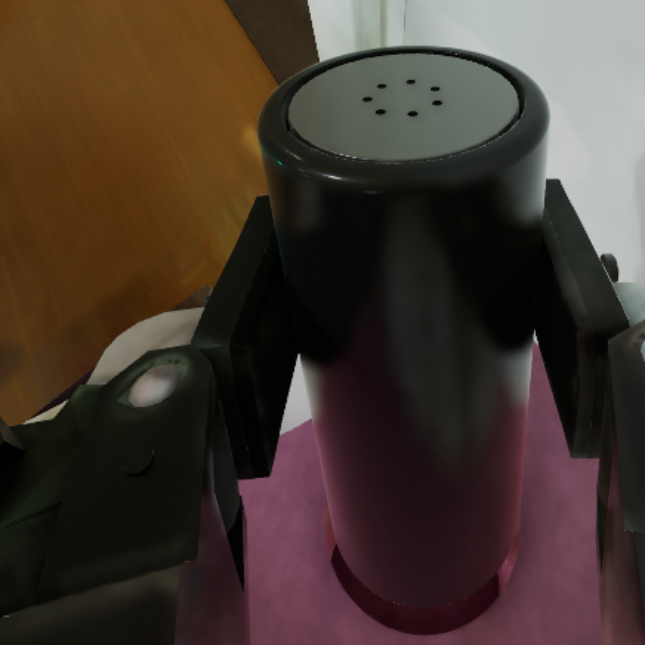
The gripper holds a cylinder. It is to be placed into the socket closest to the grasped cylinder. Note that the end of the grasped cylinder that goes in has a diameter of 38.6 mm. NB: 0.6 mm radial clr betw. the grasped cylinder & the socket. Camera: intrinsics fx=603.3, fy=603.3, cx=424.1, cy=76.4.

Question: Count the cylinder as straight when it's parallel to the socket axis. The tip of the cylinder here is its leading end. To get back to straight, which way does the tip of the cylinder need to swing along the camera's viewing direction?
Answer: Away from the camera

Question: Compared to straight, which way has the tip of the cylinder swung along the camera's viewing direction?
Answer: Toward the camera

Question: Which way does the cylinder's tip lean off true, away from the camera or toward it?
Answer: Toward

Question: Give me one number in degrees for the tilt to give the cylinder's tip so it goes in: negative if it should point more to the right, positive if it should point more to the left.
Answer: +6°

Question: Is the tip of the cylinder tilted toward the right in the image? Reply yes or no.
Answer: yes

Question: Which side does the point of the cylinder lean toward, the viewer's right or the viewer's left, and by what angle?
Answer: The viewer's right, 6°
